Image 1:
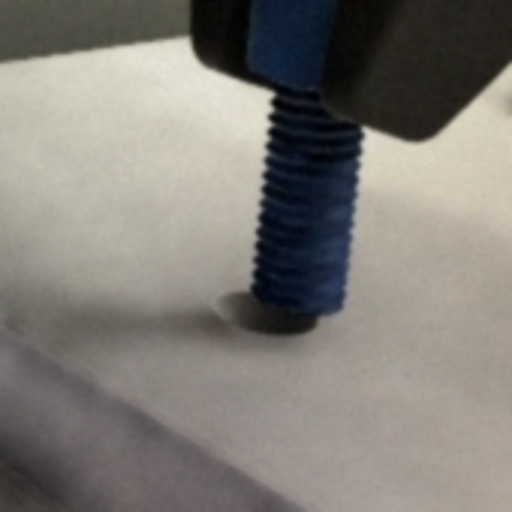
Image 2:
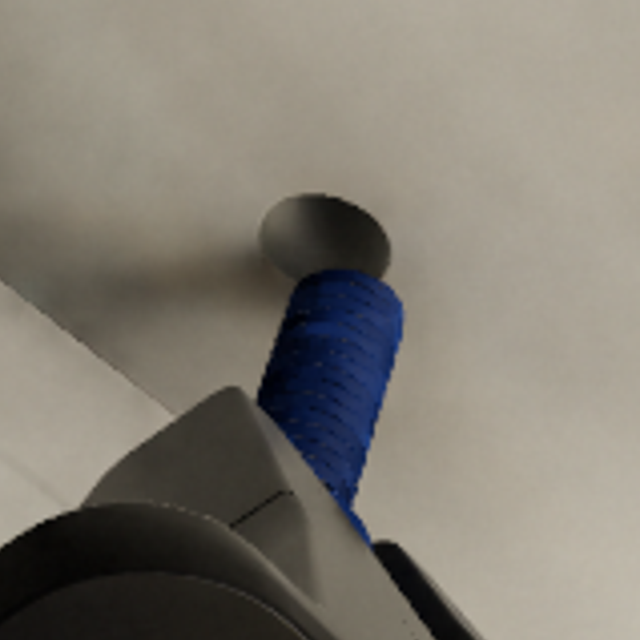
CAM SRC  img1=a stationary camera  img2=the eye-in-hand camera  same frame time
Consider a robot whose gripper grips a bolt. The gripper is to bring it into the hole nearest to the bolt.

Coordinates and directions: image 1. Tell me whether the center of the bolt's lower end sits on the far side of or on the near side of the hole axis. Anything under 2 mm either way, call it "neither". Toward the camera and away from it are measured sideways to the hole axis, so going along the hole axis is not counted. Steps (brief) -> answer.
Image 1: leading end at [296, 299], hole at [265, 311]
Image 2: leading end at [348, 310], hole at [324, 244]
Let g be the gap along the axis, d the offset away from image 1's camera, and s the offset to the right in image 1
s ≈ 2.6 mm
In image 1 it looks 1.5 mm out along the axis: 0.92 g + 0.39 d = 1.5
In image 2 it looks 3.8 mm out along the axis: 0.72 g - 0.69 d - 0.08 s = 3.8
Solving: g = 2.8 mm, d = -2.8 mm
=> near side

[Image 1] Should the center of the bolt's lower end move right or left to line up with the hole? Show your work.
Leading end at [296, 299], hole at [265, 311]
Gap along the axis ≈ 2.9 mm
Pushed straight in, it lands at [292, 329]
Its miss has a component of 29.8 px right
Scale that way ≈ 11.64 px/mm
Offset = 29.8 / 11.64 = 2.6 mm
=> left

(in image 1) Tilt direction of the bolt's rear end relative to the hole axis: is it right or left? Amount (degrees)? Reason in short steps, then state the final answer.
Leading end at [296, 299]
20 mm back along its center line: [321, 78]
If it were straight, that would be at [325, 79]
The difference has a component of 4.1 px left
At about 12.22 px/mm, that's 4.1 / 12.22 = 0.3 mm
Its rear end leans asin(0.3 / 20) = 1° that way, so its leading end points right
=> left, 1°
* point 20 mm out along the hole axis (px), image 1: [291, 99]
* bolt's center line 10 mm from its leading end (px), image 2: [314, 415]
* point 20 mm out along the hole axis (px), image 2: [258, 460]
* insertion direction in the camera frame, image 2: [0.22, -0.66, 0.72]
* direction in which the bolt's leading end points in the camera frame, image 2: [0.24, -0.64, 0.73]
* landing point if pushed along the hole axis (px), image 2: [356, 281]
